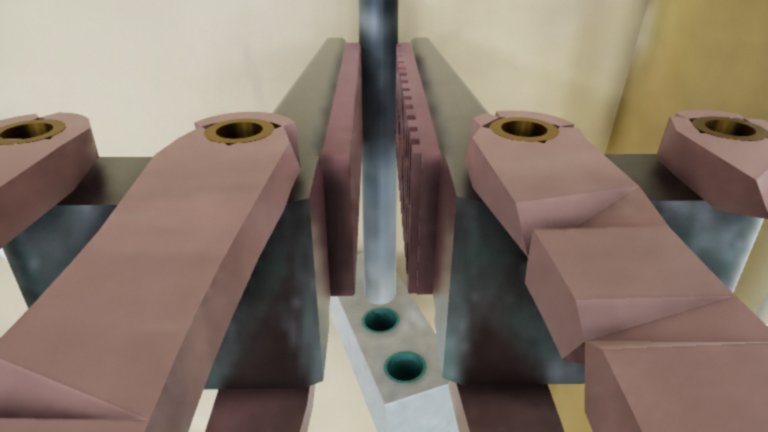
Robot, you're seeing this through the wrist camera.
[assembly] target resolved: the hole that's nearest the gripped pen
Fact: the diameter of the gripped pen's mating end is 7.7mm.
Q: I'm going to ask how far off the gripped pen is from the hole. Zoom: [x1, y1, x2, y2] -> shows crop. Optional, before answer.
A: [320, 190, 520, 390]
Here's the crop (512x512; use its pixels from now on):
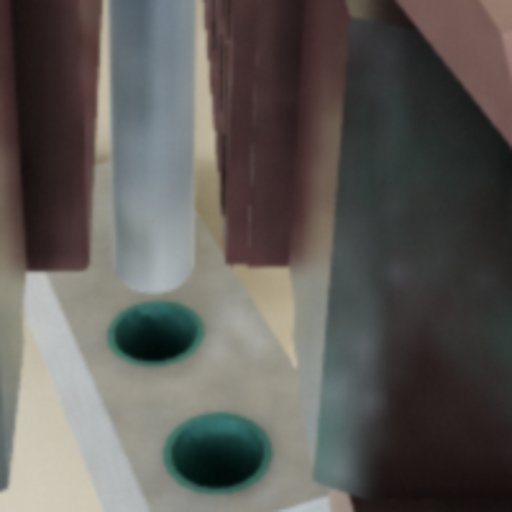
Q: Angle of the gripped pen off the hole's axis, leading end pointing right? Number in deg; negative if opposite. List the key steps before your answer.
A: Leading end at (153, 274)
20 mm back along its center line: (152, 88)
If it were straight, that would be at (138, 97)
The difference has a component of 15.2 px right
At about 11.21 px/mm, that's 15.2 / 11.21 = 1.4 mm
Its rear end leans asin(1.4 / 20) = 4° that way, so its leading end points left
Answer: -4
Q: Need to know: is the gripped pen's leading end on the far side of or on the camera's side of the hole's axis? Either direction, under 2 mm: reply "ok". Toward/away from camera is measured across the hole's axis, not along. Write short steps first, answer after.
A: Leading end at (153, 274), hole at (155, 332)
Gap along the axis ≈ 10.1 mm
Pushed straight in, it lands at (160, 353)
Its miss has a component of 21.3 px towards the camera
Scale that way ≈ 6.74 px/mm
Offset = 21.3 / 6.74 = 3.2 mm
Answer: camera's side
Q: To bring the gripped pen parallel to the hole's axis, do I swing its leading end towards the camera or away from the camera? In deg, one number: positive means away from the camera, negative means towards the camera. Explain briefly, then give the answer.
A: Leading end at (153, 274)
20 mm back along its center line: (152, 88)
If it were straight, that would be at (138, 97)
The difference has a component of 9.1 px away from the camera
At about 5.83 px/mm, that's 9.1 / 5.83 = 1.6 mm
Its rear end leans asin(1.6 / 20) = 5° that way, so its leading end points towards the camera
Answer: 5
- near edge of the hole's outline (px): (158, 361)
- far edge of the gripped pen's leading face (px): (151, 251)
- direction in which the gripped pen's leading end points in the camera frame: [0.00, 0.90, 0.43]
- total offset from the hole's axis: 3.2 mm
